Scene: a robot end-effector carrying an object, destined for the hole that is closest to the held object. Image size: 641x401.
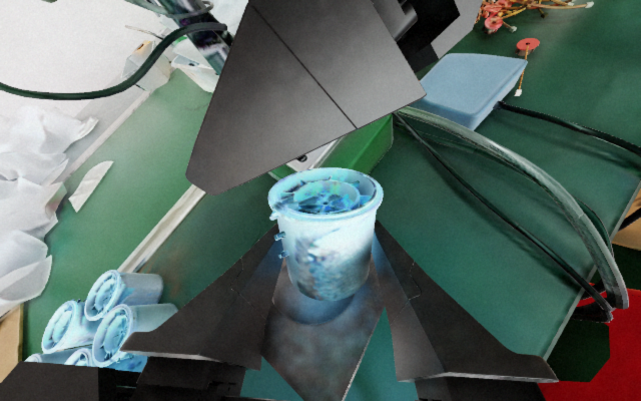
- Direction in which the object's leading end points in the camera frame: [0.05, 0.86, 0.52]
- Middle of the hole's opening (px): (312, 274)
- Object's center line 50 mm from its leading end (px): (325, 195)
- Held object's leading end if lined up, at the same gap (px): (312, 270)
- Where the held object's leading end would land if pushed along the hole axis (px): (328, 267)
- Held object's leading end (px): (328, 263)
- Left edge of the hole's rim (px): (268, 276)

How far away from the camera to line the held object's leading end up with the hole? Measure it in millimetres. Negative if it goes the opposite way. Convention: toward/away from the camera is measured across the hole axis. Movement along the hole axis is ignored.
-4.4

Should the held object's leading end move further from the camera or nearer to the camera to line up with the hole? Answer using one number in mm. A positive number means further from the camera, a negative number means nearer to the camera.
-4.4
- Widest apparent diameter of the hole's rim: 89 px
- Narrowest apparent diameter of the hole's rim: 85 px

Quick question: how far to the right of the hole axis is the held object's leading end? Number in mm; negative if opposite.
10.0

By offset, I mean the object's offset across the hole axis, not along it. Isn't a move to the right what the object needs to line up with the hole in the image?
No

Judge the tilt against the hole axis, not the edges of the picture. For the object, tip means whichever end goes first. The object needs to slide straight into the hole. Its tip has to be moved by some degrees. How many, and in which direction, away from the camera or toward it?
11 degrees, away from the camera.

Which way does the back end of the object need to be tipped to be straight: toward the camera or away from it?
The back end needs to be tipped toward the camera.

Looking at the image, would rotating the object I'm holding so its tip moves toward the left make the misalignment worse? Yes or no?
No

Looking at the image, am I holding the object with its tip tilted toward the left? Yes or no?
No
